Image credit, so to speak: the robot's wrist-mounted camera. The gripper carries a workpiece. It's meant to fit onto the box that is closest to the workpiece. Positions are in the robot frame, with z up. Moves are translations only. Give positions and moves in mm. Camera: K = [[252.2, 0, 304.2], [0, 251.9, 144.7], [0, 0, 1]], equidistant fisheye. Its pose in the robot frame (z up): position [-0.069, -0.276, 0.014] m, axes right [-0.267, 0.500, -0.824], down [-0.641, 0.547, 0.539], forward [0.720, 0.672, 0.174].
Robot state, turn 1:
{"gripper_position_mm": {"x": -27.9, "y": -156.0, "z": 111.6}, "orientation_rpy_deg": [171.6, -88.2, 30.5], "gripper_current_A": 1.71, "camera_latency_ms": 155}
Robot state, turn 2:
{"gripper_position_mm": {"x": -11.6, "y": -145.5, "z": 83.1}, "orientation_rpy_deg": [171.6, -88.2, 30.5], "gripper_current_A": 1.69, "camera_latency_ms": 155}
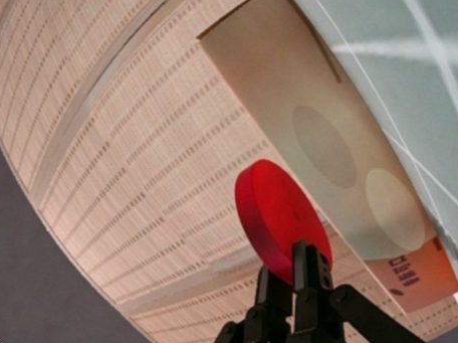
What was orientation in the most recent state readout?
[171.6, -88.2, 30.5]
